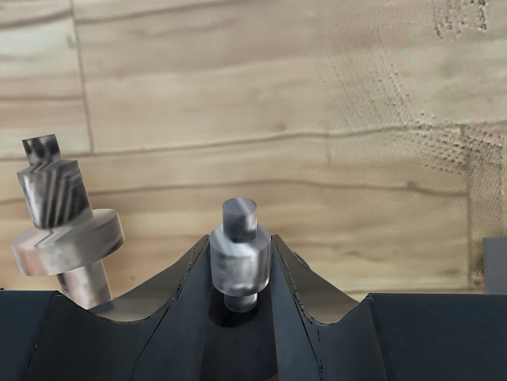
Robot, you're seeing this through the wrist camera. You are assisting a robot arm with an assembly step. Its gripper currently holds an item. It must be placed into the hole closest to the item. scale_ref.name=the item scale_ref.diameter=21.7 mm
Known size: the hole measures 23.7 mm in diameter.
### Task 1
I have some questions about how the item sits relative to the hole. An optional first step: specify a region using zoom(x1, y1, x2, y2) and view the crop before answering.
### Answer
zoom(140, 161, 360, 381)
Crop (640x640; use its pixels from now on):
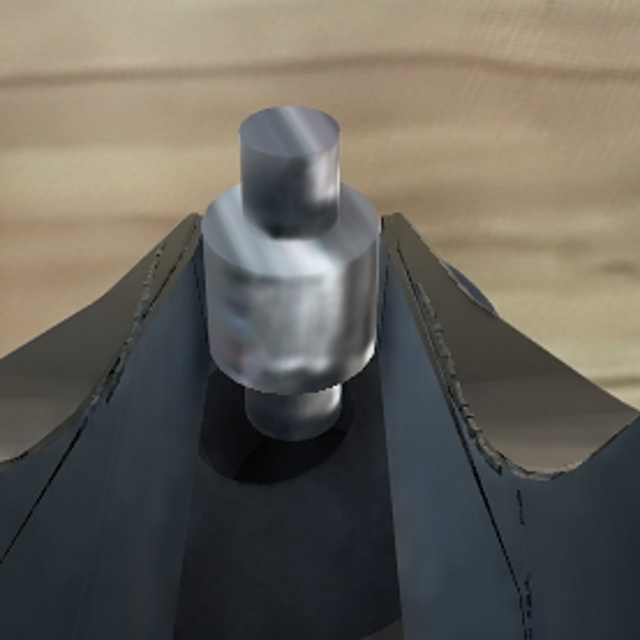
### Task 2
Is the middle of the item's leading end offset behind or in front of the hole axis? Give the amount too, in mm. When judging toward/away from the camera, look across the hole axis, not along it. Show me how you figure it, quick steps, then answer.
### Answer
Leading end at (293, 405), hole at (272, 408)
Gap along the axis ≈ 4.5 mm
Pushed straight in, it lands at (300, 424)
Its miss has a component of 25.7 px toward the viewer
Scale that way ≈ 5.89 px/mm
Offset = 25.7 / 5.89 = 4.4 mm
Answer: in front, 4.4 mm
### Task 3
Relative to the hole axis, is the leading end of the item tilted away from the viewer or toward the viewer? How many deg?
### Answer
toward, 7°
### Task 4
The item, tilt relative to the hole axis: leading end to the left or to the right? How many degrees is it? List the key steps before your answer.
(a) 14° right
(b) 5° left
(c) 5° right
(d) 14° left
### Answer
Leading end at (293, 405)
30 mm back along its center line: (290, 222)
If it were straight, that would be at (240, 256)
The difference has a component of 59.8 px to the right
At about 8.27 px/mm, that's 59.8 / 8.27 = 7.2 mm
Its back end leans asin(7.2 / 30) = 14° that way, so its leading end points to the left
Answer: d
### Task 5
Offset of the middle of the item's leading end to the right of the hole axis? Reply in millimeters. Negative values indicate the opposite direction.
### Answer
2.7
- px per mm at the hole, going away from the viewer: 5.8
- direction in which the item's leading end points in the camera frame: [0.00, 0.88, 0.47]
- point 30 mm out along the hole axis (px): (219, 265)
